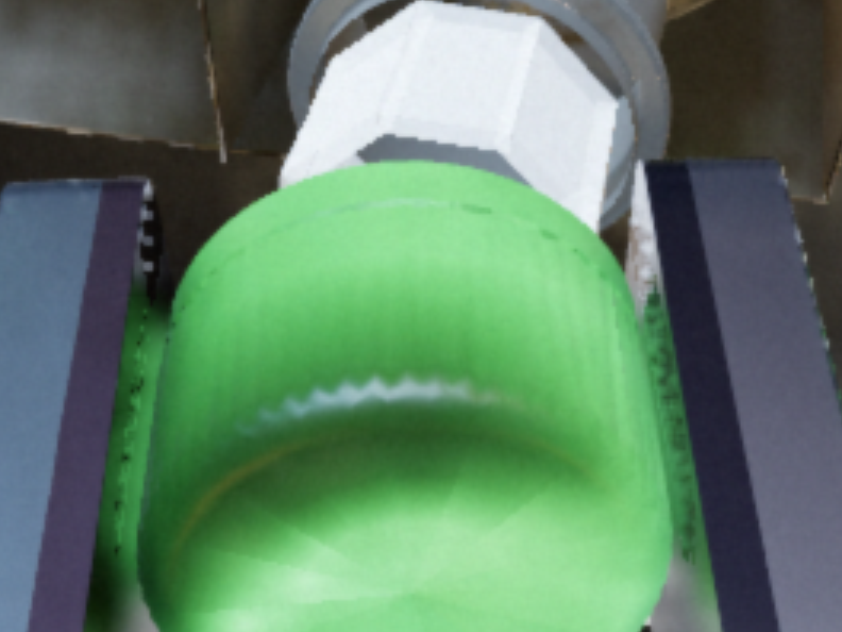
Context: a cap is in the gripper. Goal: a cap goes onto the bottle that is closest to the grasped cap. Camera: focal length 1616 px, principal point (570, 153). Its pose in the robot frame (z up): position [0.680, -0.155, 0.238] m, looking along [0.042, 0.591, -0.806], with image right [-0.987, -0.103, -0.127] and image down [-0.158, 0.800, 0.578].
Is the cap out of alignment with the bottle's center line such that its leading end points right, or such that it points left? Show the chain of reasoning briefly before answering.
Leading end at (406, 346)
10 mm back along its center line: (408, 481)
If it were straight, that would be at (364, 480)
The difference has a component of 42.0 px right
At about 19.89 px/mm, that's 42.0 / 19.89 = 2.1 mm
Its back end leans asin(2.1 / 10) = 12° that way, so its leading end points left
=> left
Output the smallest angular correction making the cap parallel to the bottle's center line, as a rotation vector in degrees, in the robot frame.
[-1, 13, 0]
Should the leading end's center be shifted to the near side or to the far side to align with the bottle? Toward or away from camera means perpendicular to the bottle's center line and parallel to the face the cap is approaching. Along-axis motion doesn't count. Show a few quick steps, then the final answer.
Leading end at (406, 346), bottle at (433, 251)
Gap along the axis ≈ 10.2 mm
Pushed straight on, it lands at (441, 232)
Its miss has a component of 20.7 px to the near side
Scale that way ≈ 12.56 px/mm
Offset = 20.7 / 12.56 = 1.6 mm
=> far side
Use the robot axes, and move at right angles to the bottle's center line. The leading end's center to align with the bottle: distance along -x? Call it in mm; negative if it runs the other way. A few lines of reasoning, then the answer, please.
Move right ≈ -0.1 mm, along [-0.98, 0.18, 0.00]
Move to the far side ≈ 1.6 mm, along [0.18, 0.98, 0.00]
x: -0.1 × -0.98 + 1.6 × 0.18 = 0.4 mm
=> -0.4
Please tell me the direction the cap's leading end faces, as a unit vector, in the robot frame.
[0.22, 0.02, -0.98]
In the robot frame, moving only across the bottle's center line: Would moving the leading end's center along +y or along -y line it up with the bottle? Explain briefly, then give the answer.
Move right ≈ -0.1 mm, along [-0.98, 0.18, 0.00]
Move to the far side ≈ 1.6 mm, along [0.18, 0.98, 0.00]
y: -0.1 × 0.18 + 1.6 × 0.98 = 1.6 mm
=> +y
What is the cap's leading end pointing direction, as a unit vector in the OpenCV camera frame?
[-0.09, -0.58, 0.81]
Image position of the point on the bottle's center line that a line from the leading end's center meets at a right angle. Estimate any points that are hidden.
(398, 365)
